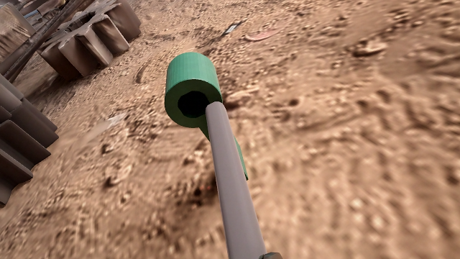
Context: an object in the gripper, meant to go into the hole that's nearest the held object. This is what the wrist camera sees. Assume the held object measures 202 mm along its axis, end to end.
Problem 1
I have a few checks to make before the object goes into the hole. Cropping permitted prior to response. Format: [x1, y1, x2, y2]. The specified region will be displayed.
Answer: [150, 60, 260, 170]
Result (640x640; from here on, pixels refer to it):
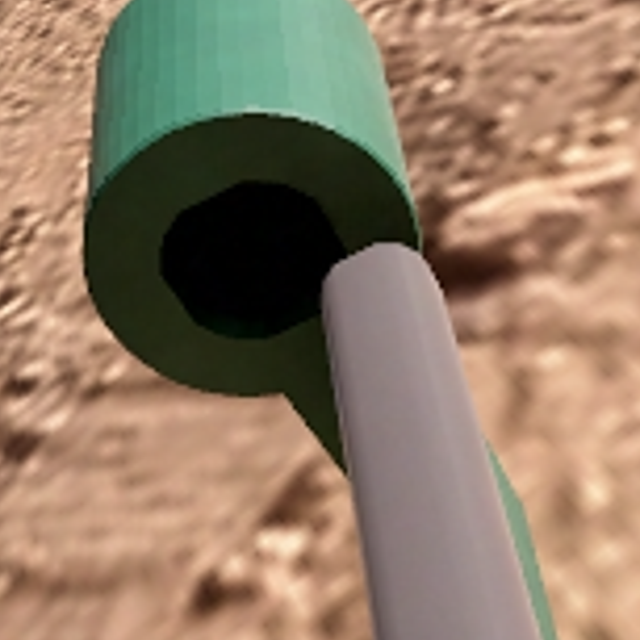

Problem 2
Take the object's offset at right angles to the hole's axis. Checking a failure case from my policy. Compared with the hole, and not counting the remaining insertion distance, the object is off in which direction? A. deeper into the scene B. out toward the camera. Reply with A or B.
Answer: B

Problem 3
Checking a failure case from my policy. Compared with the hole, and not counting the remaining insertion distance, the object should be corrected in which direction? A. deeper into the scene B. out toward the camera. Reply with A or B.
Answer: A

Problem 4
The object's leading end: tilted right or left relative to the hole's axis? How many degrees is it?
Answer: Left, 1 deg

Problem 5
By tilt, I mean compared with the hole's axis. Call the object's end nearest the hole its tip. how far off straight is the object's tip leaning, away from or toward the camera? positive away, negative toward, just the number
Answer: +5°

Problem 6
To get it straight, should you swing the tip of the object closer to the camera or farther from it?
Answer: closer
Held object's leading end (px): (381, 297)
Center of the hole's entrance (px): (254, 263)
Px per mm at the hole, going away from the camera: 9.9
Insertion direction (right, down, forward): [-0.14, -0.59, 0.79]
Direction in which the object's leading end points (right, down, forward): [-0.15, -0.53, 0.84]
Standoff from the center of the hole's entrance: 9 mm
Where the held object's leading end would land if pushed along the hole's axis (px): (370, 239)
